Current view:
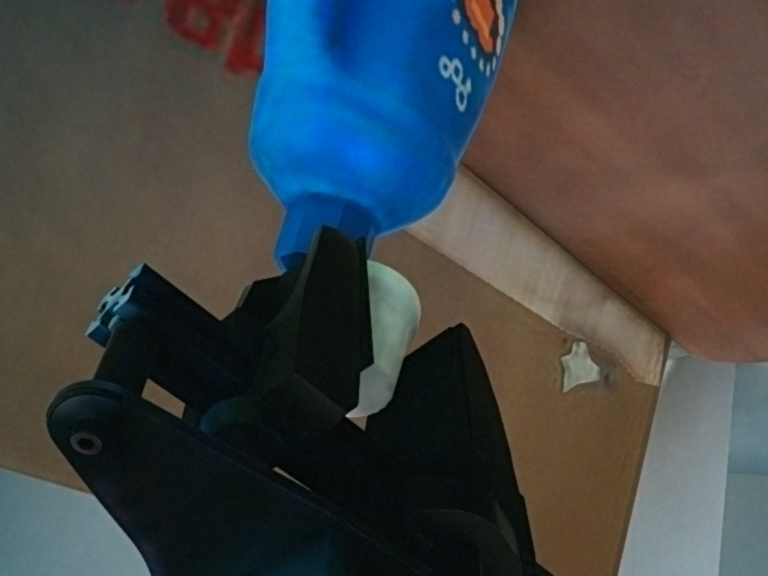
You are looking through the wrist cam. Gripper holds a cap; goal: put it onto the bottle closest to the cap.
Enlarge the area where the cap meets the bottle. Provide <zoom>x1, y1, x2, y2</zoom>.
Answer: <zoom>190, 170, 560, 540</zoom>
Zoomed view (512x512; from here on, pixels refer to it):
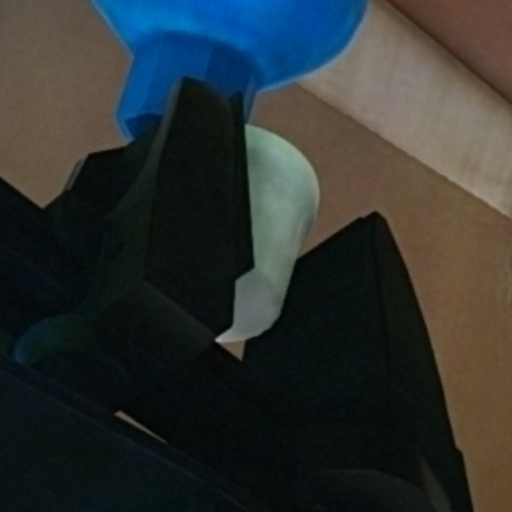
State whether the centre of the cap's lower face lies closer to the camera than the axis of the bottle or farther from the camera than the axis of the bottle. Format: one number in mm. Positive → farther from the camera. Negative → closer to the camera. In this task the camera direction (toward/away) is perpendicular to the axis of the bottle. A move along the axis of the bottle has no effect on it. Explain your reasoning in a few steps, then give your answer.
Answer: Leading end at [237, 181], bottle at [177, 138]
Gap along the axis ≈ 5.7 mm
Pushed straight on, it lands at [246, 148]
Its miss has a component of 8.6 px closer to the camera
Scale that way ≈ 2.28 px/mm
Offset = 8.6 / 2.28 = 3.8 mm
Final answer: -3.8
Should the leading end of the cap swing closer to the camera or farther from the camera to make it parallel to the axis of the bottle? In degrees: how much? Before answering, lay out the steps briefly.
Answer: If it were straight, the cap would be seen about 70° from end-on
It's seen about 46° from end-on
Its tail end leans 70 - 46 = 24° closer to the camera, so its leading end points farther from the camera
Final answer: 24° closer
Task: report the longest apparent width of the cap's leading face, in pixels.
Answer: 167
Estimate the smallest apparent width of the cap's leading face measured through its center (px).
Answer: 116
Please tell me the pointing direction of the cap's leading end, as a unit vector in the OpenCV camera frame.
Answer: [0.15, -0.69, 0.71]
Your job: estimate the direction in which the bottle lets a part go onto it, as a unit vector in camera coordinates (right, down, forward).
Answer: [0.23, -0.91, 0.36]
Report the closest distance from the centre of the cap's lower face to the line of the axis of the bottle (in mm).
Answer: 11.5
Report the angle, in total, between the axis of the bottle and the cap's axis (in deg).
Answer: 24
